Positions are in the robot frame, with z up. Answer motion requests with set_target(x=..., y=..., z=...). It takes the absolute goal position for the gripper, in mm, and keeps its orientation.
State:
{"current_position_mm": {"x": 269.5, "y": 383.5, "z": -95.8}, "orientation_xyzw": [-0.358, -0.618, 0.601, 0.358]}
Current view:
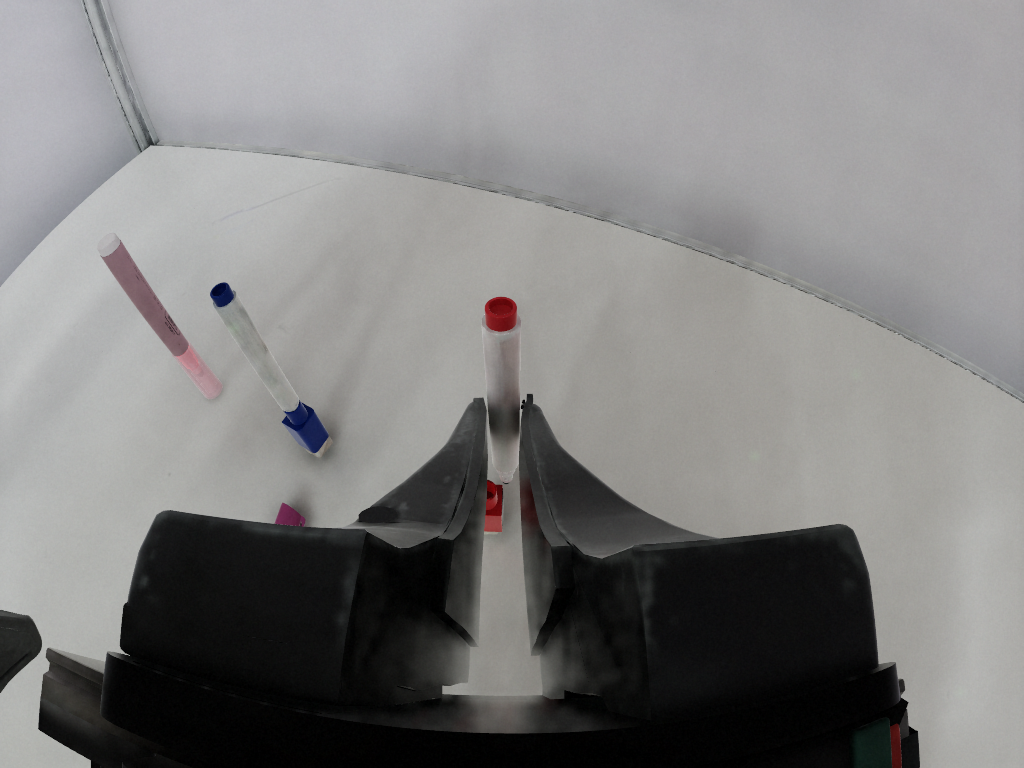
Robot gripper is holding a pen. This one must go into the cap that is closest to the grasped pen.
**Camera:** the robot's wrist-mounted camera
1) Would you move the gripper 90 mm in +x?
set_target(x=359.5, y=383.5, z=-95.8)
